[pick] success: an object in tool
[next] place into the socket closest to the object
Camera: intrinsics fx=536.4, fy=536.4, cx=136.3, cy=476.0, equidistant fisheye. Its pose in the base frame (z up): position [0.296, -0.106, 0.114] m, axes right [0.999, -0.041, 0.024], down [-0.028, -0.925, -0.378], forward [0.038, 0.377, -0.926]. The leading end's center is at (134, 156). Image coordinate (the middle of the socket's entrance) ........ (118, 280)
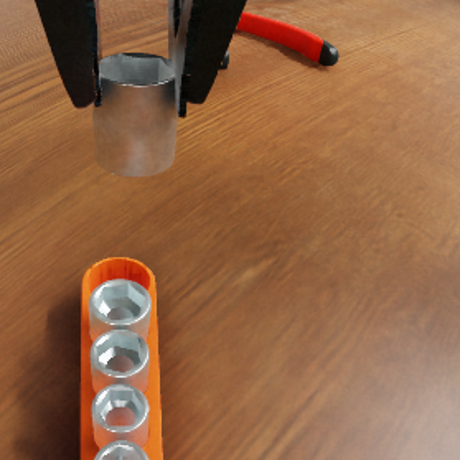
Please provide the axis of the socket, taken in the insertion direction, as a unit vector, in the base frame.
[0.00, 0.00, -1.00]
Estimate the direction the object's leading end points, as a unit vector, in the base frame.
[-0.01, 0.01, -1.00]
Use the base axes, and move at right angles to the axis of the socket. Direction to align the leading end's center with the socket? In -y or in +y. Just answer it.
+y
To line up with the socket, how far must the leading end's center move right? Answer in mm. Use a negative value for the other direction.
-3
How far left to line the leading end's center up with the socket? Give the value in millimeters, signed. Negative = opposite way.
3
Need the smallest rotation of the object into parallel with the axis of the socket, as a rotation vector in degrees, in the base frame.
[0, 0, 0]
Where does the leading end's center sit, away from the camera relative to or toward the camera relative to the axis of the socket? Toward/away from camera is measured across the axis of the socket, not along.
toward
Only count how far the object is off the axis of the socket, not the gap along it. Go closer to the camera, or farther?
Farther.
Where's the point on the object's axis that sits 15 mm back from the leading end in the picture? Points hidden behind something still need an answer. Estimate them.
(136, 93)
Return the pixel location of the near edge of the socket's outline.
(118, 303)
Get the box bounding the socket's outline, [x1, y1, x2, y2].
[87, 259, 149, 303]
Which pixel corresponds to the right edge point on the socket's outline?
(150, 280)
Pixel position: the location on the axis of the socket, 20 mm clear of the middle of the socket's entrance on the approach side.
(118, 221)
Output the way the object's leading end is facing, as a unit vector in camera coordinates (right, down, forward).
[-0.03, 0.37, 0.93]
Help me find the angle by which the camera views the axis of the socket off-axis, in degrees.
43
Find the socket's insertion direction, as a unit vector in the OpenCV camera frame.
[-0.02, 0.38, 0.93]
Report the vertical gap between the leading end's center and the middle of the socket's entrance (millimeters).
40
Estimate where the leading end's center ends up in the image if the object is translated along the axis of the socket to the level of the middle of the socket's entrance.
(130, 286)
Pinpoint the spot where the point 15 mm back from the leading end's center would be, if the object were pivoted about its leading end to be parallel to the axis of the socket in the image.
(135, 92)
